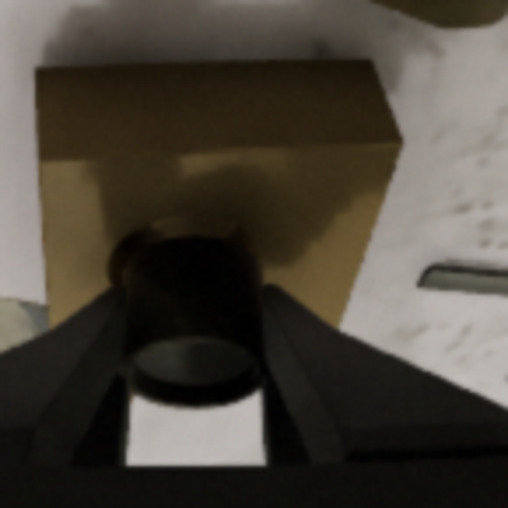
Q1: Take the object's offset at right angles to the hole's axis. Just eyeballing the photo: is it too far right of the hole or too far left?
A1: It's too far right.

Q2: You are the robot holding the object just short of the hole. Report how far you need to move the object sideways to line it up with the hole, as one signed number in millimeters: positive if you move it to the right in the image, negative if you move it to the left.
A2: -1.6 mm

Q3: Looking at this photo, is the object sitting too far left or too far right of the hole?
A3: It's sitting too far right.

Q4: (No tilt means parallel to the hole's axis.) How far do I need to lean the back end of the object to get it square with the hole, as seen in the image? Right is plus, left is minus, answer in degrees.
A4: 8°

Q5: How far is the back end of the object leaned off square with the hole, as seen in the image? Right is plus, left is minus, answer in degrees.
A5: -8°

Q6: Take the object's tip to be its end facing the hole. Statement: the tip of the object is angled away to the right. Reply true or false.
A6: true
